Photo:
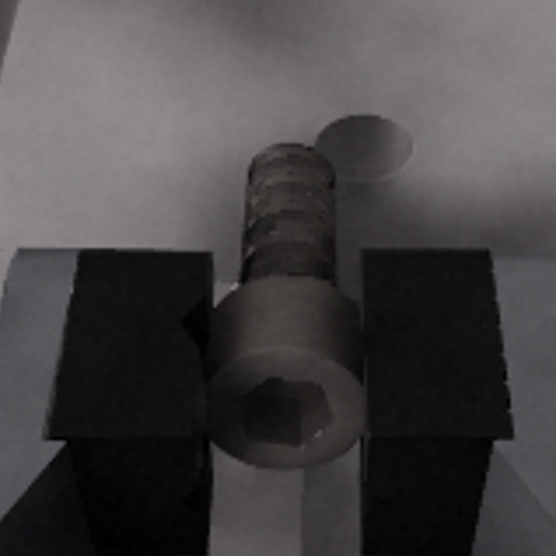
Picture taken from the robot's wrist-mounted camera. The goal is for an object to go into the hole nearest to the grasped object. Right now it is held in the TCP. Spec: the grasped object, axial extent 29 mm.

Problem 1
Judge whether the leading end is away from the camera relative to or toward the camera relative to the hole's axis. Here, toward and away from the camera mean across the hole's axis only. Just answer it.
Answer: Away
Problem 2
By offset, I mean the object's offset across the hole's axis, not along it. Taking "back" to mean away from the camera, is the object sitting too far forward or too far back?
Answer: too far back
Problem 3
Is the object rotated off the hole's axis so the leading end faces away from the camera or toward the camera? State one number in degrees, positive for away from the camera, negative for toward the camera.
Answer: 11.7
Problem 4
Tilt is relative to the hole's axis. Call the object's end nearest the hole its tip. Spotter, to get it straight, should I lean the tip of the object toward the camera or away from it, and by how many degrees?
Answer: Toward the camera, 11.7°
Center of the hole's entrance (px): [363, 149]
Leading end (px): [291, 176]
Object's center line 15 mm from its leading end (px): [288, 287]
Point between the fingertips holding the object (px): [287, 280]
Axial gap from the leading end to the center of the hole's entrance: 1.6 mm
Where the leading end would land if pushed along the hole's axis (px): [291, 163]
